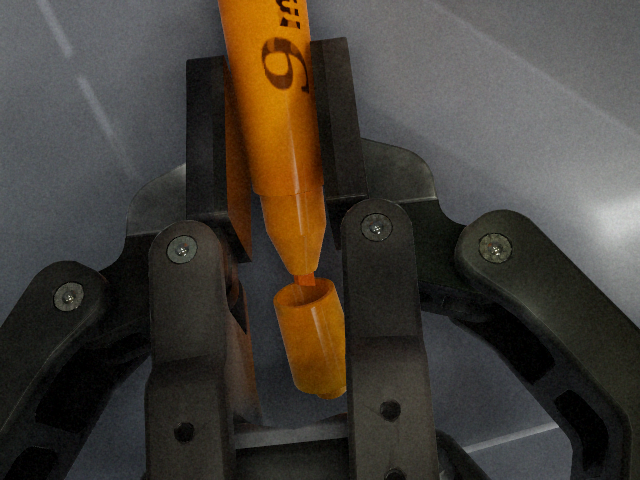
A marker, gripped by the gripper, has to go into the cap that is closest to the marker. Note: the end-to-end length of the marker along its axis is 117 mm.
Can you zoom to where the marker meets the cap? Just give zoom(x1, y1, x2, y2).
zoom(170, 160, 390, 380)
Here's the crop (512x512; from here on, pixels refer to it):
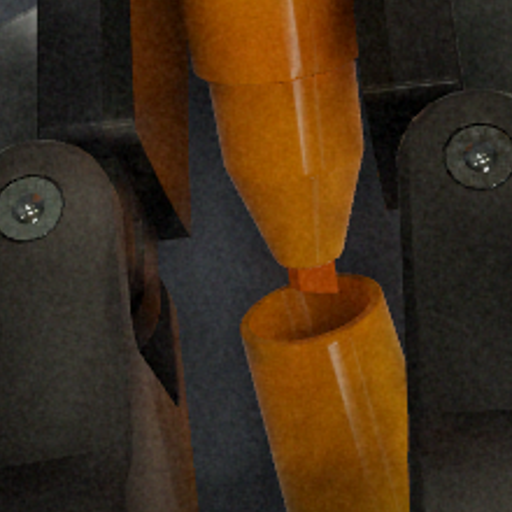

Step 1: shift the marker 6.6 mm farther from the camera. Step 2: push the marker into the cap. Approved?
Not yet. Swing the marker's rear end 7° left, pivoting on its leading end. Then make that move, and push it straight in.

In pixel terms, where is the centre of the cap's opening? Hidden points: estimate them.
[310, 308]

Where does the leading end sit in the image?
[320, 296]

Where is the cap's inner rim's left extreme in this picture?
[249, 326]

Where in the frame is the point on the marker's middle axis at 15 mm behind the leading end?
[299, 161]

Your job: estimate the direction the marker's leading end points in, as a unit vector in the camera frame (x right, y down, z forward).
[0.13, 0.92, 0.37]

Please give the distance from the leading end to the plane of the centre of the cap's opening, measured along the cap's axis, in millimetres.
4.1

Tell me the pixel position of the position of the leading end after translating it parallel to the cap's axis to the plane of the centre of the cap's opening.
[330, 331]

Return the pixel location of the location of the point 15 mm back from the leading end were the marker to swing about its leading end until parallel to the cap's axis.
[281, 165]
